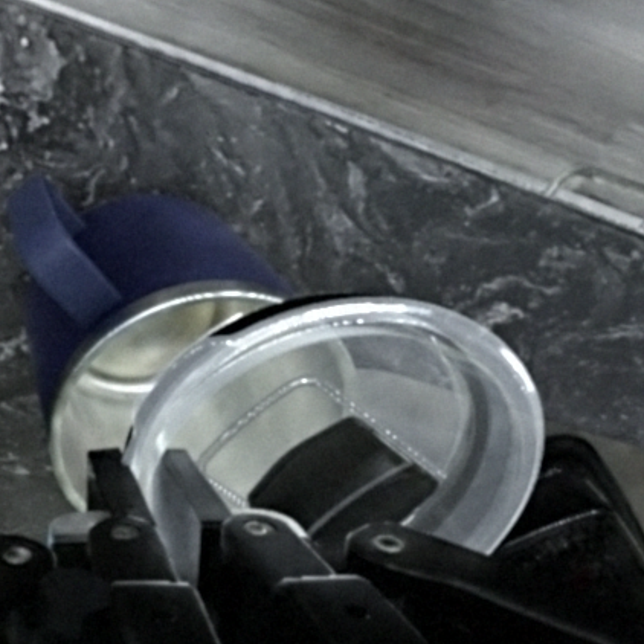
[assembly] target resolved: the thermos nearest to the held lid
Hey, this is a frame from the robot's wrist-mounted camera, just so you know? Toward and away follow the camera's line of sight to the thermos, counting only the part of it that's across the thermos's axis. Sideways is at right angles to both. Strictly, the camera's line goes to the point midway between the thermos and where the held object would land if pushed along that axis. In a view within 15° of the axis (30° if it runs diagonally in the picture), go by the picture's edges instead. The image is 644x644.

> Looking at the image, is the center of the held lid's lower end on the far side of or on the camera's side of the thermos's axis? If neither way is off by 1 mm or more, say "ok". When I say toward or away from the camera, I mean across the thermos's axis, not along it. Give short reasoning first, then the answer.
Leading end at x=288, y=443, thermos at x=203, y=433
Gap along the axis ≈ 32.9 mm
Pushed straight in, it lands at x=242, y=376
Its miss has a component of 32.7 px towards the camera
Scale that way ≈ 2.84 px/mm
Offset = 32.7 / 2.84 = 11.5 mm
Answer: camera's side

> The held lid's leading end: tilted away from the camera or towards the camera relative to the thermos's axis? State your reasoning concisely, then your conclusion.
Leading end at x=288, y=443
20 mm back along its center line: x=324, y=494
If it were straight, that would be at x=325, y=496
The difference has a component of 2.2 px towards the camera
At about 3.39 px/mm, that's 2.2 / 3.39 = 0.6 mm
Its tail end leans asin(0.6 / 20) = 2° that way, so its leading end points away from the camera
Answer: away

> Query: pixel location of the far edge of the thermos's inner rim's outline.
x=260, y=524
